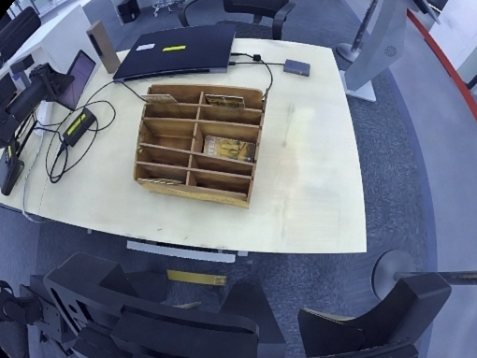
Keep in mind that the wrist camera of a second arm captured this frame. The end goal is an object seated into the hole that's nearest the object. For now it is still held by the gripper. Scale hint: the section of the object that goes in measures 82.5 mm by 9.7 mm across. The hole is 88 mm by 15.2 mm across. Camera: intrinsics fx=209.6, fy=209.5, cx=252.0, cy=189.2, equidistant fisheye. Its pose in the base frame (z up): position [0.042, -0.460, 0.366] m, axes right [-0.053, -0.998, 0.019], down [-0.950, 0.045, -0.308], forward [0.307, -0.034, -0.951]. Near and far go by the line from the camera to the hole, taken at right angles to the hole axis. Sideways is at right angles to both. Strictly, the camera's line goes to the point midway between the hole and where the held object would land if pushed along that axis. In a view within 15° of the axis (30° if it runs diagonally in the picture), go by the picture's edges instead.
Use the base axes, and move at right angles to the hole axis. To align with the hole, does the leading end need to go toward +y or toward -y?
-y

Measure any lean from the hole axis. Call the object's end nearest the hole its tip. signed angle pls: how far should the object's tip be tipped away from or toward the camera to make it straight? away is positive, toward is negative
+16.4°

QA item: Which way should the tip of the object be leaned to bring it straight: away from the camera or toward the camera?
The tip should be leaned 16.4° away from the camera.

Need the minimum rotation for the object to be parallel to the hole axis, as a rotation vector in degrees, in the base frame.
[1, 14, 11]

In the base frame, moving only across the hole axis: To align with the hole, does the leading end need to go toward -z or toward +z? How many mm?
Can't tell exactly from this view: somewhere between 1.0 mm +z and 16.0 mm +z. A closer look or another angle would help.

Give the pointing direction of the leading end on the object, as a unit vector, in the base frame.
[0.93, -0.27, 0.25]

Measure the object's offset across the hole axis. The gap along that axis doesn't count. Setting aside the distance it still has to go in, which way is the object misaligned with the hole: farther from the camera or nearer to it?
Farther

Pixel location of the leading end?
(88, 56)

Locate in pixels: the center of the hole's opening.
(96, 45)

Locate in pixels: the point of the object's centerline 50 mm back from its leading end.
(80, 70)

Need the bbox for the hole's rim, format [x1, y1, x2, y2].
[89, 34, 103, 56]

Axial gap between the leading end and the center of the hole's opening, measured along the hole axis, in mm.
Hard to tell from this far: about 15 to 88 mm. A closer look would help.

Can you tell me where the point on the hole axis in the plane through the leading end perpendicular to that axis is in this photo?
(90, 53)
